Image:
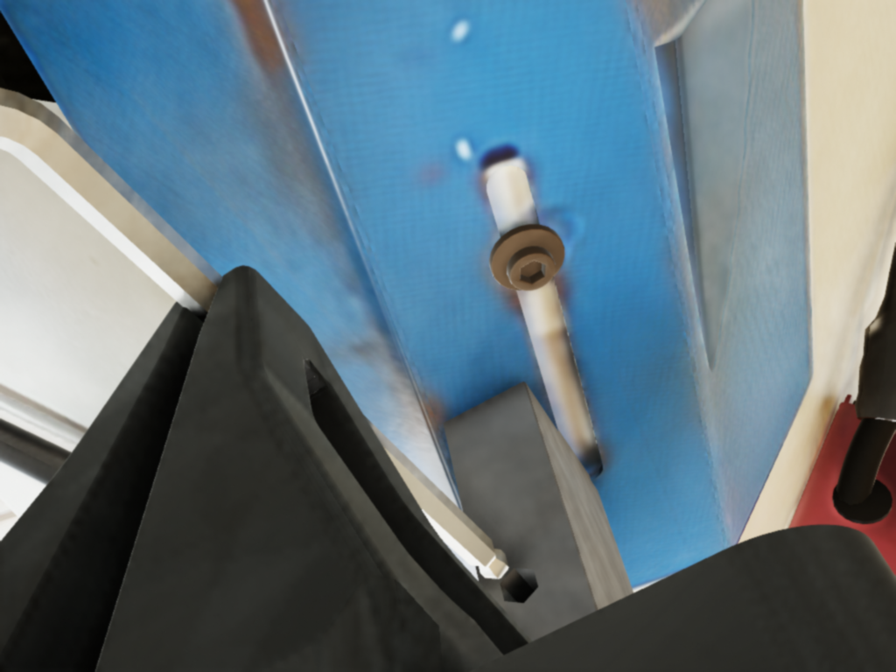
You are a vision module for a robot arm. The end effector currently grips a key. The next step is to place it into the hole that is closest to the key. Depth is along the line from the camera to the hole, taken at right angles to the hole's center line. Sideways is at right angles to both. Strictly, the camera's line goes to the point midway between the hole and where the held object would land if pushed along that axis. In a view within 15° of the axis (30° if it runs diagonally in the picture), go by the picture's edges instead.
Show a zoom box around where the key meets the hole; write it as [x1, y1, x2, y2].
[400, 460, 570, 630]
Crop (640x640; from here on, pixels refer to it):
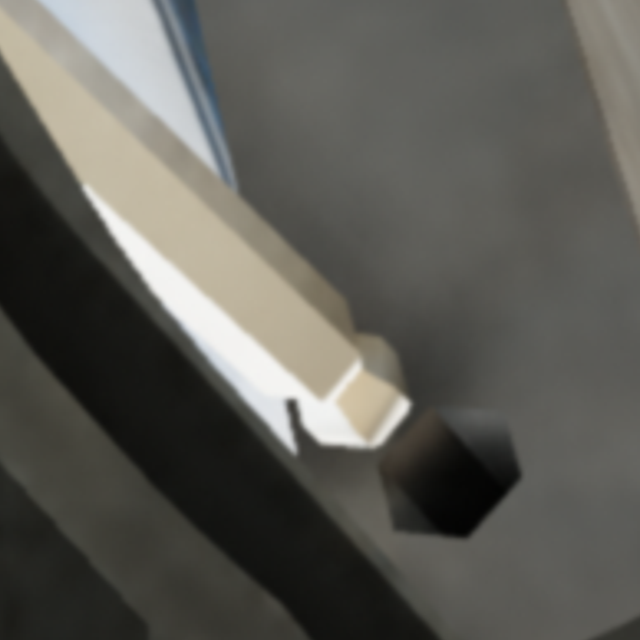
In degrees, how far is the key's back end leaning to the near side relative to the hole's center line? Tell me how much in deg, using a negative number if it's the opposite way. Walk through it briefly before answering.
Leading end at [372, 409]
30 mm back along its center line: [79, 137]
If it were straight, that would be at [80, 87]
The difference has a component of 34.5 px to the near side
At about 17.98 px/mm, that's 34.5 / 17.98 = 1.9 mm
Its back end leans asin(1.9 / 30) = 4° that way, so its leading end points to the far side
Answer: 4
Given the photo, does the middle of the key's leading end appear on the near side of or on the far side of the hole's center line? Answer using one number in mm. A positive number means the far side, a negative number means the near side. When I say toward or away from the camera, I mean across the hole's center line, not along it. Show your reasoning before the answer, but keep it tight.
Leading end at [372, 409], hole at [448, 471]
Gap along the axis ≈ 1.3 mm
Pushed straight in, it lands at [383, 422]
Its miss has a component of 80.8 px to the far side
Scale that way ≈ 17.9 px/mm
Offset = 80.8 / 17.9 = 4.5 mm
Answer: 4.5
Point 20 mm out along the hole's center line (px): [266, 267]
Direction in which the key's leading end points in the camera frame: [0.44, 0.54, 0.72]
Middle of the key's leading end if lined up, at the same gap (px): [438, 458]
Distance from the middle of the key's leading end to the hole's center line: 4.6 mm
